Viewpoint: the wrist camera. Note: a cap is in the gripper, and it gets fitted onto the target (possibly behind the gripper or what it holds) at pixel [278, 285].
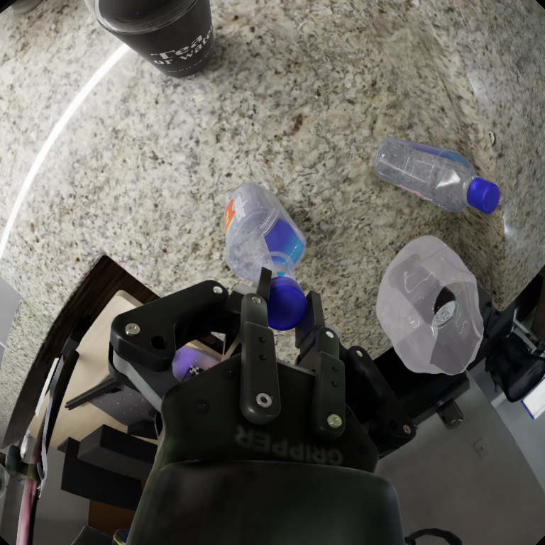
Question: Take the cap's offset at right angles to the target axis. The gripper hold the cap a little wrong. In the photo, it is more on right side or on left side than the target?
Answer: Left side

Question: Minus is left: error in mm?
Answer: -1 mm

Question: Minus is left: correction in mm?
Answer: 1 mm

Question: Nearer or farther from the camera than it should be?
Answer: farther

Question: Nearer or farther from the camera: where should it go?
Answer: nearer

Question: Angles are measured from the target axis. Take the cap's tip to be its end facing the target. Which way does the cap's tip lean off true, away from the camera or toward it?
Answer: Away
